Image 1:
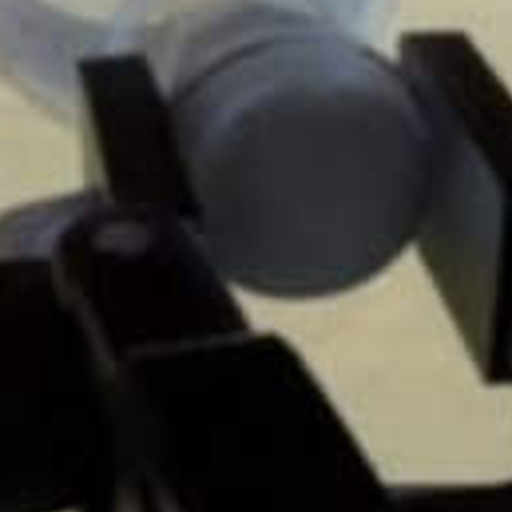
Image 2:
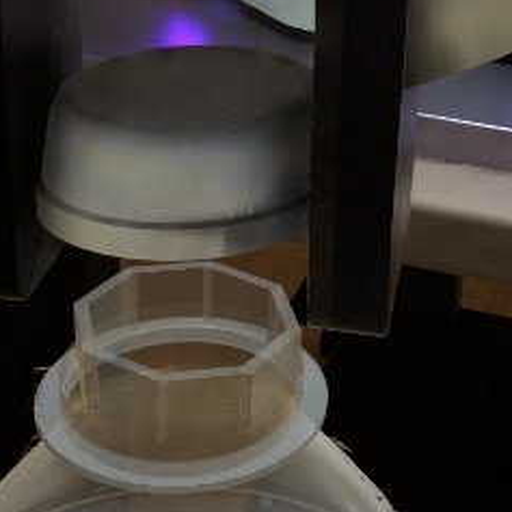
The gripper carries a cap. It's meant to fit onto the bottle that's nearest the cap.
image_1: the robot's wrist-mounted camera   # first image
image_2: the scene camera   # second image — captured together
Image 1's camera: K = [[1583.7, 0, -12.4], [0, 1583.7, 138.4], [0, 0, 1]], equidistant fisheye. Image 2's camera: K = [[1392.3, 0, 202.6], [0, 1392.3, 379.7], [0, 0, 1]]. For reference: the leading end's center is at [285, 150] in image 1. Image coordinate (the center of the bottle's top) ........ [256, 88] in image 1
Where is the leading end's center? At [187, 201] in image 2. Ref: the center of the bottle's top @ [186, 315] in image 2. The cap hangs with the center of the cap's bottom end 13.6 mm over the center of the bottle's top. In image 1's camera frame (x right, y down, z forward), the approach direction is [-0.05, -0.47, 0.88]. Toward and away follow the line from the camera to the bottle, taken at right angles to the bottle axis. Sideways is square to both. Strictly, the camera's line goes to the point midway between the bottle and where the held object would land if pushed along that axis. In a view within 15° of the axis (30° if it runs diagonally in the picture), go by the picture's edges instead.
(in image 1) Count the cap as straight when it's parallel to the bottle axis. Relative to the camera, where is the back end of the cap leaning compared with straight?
Toward the camera
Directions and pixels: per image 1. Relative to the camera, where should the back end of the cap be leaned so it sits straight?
Away from the camera
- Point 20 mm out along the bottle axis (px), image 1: [296, 176]
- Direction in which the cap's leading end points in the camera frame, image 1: [-0.02, -0.41, 0.91]
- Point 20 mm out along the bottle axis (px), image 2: [185, 138]
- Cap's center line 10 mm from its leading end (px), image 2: [186, 103]
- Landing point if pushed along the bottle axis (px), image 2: [187, 318]
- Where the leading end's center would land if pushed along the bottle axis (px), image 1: [258, 92]
